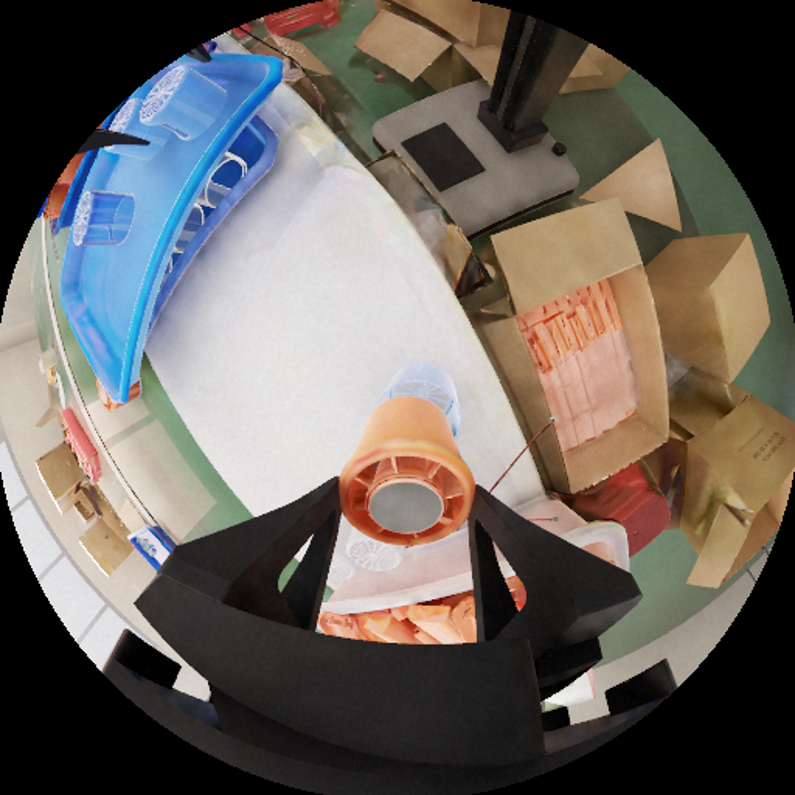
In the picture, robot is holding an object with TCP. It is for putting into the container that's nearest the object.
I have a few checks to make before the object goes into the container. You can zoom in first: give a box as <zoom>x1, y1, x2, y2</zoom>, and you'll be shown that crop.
<zoom>300, 320, 510, 530</zoom>
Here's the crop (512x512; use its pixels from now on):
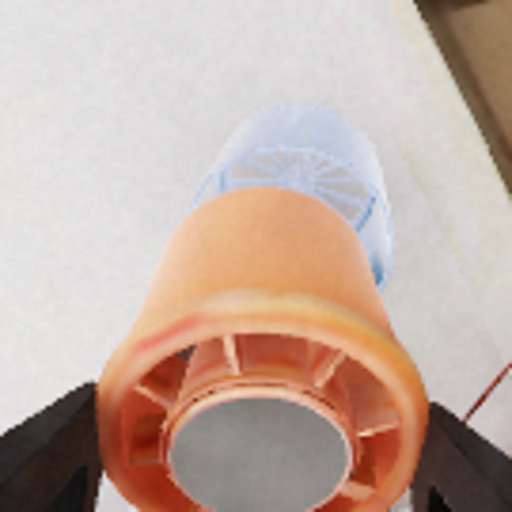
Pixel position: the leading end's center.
(264, 283)
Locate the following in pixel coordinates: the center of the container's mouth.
(287, 249)
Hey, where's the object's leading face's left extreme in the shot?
(159, 267)
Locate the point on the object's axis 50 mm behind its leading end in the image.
(260, 427)
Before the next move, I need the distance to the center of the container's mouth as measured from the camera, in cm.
17.7 cm
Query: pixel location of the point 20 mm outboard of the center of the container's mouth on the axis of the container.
(281, 285)
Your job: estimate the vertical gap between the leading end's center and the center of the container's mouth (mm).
19.8 mm
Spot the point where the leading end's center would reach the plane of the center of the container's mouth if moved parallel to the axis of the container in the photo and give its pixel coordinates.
(272, 247)
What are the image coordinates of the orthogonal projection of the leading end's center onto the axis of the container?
(281, 285)
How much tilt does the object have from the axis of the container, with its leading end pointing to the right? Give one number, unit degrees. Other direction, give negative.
-6
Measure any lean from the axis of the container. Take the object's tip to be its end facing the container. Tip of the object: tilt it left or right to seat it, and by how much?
Right by 6°
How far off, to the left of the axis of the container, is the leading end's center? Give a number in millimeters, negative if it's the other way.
4.0
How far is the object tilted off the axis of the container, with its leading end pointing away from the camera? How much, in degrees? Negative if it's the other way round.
-1
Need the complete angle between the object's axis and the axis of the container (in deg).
6 deg
